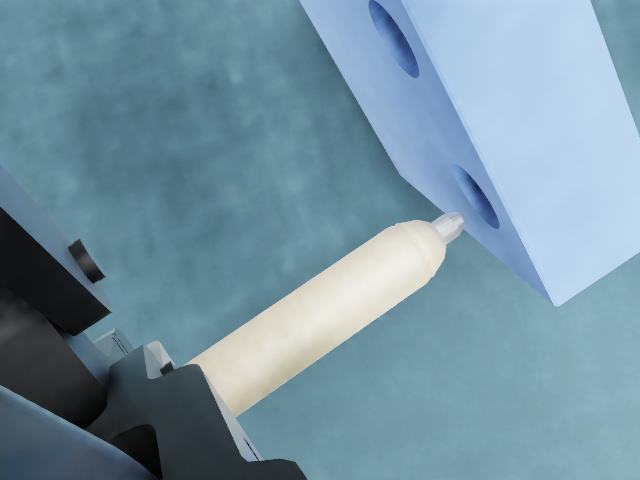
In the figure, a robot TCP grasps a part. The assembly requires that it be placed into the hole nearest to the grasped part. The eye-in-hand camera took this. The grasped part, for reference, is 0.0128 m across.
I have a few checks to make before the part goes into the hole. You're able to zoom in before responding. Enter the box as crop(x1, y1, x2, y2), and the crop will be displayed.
crop(190, 90, 520, 420)
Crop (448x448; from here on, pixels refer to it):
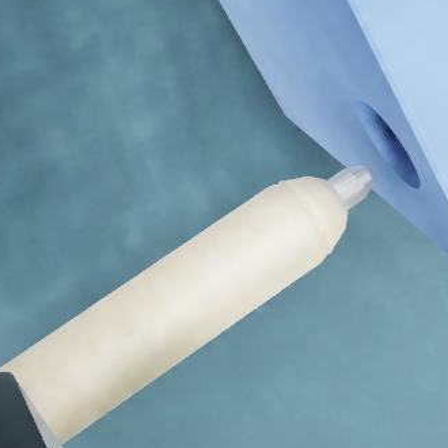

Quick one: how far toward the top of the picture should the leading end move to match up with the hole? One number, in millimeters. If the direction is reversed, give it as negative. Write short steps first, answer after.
Leading end at [367, 174], hole at [387, 144]
Gap along the axis ≈ 4.7 mm
Pushed straight in, it lands at [395, 155]
Its miss has a component of 13.6 px toward the bottom of the picture
Scale that way ≈ 7.07 px/mm
Offset = 13.6 / 7.07 = 1.9 mm
Answer: 1.9

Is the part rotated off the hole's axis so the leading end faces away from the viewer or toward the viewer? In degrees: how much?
Away, 11 deg
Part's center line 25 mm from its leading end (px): [225, 272]
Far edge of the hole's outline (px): [378, 150]
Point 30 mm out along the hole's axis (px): [212, 262]
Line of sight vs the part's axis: 69 deg
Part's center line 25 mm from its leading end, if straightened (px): [221, 272]
